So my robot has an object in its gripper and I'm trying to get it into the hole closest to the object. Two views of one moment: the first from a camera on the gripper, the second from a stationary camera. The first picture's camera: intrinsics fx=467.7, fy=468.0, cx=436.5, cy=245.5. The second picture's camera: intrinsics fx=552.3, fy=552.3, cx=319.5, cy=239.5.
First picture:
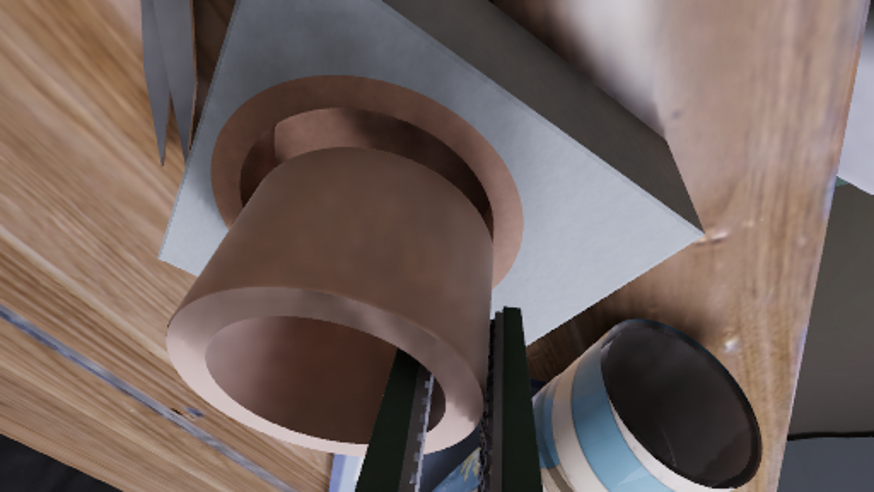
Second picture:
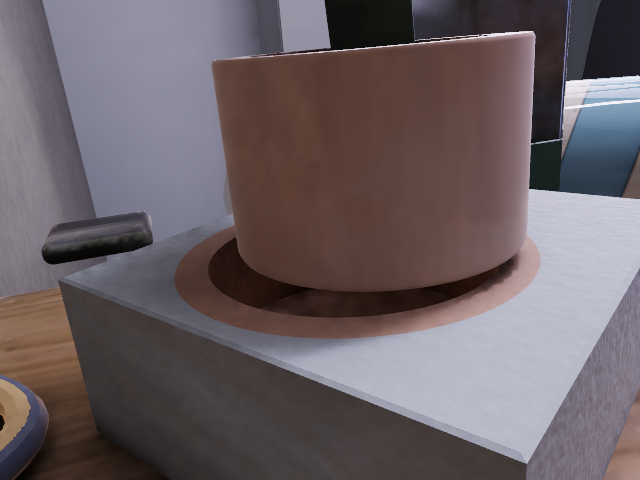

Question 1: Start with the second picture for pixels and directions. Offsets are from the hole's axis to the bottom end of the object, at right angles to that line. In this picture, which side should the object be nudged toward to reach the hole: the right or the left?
It should be nudged toward the left.
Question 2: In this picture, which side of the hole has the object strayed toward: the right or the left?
It has strayed toward the right.
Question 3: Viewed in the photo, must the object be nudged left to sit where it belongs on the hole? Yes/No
Yes
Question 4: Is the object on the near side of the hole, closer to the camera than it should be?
No
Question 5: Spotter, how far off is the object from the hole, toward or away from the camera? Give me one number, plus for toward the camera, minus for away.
-1.7 mm
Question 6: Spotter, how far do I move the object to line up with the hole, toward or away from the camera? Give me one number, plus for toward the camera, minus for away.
+1.7 mm
